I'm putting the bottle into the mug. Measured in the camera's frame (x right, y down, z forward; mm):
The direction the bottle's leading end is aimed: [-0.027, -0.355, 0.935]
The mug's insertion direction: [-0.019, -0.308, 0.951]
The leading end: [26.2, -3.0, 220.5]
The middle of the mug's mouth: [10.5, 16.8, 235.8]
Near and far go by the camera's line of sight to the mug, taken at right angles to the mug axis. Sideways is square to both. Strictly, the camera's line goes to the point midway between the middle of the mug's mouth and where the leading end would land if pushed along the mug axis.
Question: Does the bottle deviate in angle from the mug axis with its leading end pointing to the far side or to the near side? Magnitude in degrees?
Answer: 3° to the near side

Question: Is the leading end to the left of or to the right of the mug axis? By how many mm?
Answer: 21.5 mm right

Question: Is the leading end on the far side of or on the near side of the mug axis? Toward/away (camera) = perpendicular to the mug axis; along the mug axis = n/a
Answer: near side
